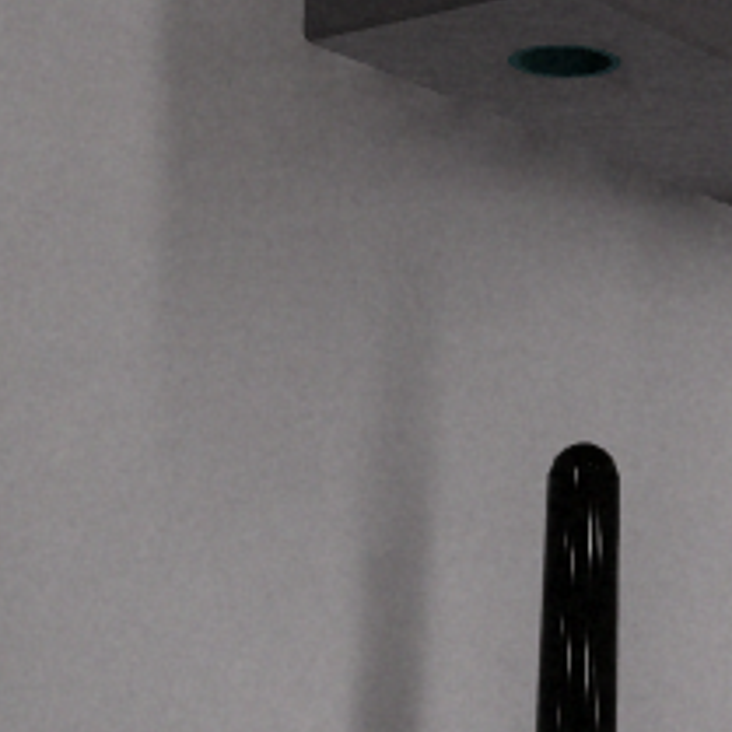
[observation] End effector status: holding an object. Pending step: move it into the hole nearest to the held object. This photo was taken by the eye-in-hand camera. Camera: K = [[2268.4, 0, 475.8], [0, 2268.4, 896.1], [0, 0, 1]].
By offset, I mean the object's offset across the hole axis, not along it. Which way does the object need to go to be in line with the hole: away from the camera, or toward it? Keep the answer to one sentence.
It needs to go toward the camera.

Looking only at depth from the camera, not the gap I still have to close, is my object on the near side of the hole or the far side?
It's on the far side.

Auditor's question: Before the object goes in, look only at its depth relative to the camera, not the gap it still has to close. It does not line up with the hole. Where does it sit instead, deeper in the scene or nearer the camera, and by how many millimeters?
Deeper in the scene, 2.3 mm

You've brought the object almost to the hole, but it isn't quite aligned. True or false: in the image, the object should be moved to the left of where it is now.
True

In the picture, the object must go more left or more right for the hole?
More left

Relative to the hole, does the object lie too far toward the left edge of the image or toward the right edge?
It lies too far toward the right edge.

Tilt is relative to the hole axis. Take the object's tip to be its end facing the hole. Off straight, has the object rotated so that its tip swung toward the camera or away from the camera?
Away from the camera
